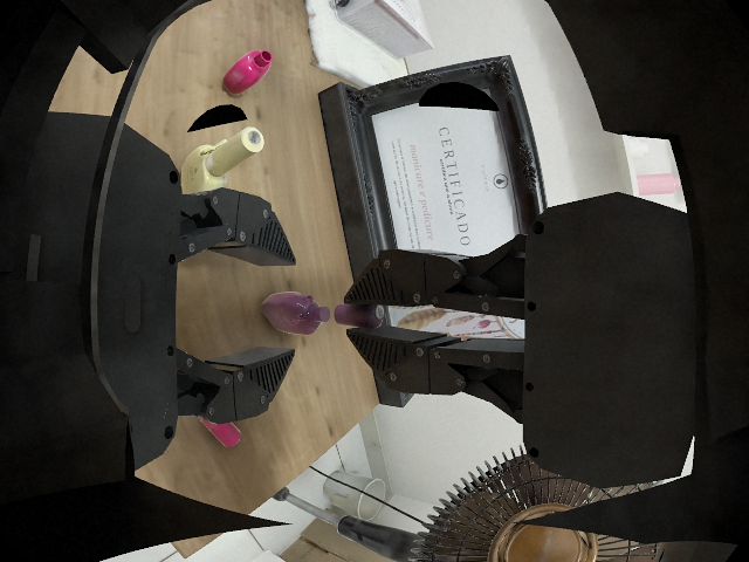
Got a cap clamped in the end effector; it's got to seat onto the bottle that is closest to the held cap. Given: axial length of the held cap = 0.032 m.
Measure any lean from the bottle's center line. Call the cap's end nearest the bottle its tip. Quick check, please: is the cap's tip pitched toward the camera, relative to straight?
No
